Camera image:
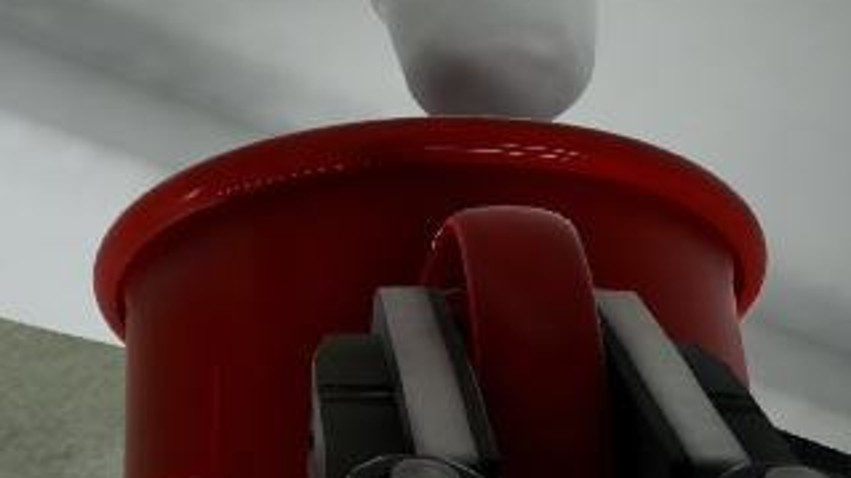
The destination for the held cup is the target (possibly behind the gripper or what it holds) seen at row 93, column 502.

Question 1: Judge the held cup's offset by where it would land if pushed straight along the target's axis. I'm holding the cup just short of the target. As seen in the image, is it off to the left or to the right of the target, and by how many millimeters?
To the left, 15 mm

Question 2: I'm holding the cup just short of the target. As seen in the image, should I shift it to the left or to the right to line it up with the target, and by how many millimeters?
To the right, 15 mm

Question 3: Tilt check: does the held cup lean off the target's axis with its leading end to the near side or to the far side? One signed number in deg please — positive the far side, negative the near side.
-7

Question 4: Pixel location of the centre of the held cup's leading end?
(416, 269)

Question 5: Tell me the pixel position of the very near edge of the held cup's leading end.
(389, 106)

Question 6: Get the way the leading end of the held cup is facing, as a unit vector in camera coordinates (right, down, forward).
[0.04, -0.86, 0.51]

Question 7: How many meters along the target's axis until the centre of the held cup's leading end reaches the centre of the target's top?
0.030 m

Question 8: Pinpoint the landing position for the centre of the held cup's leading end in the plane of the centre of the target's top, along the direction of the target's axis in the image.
(403, 100)
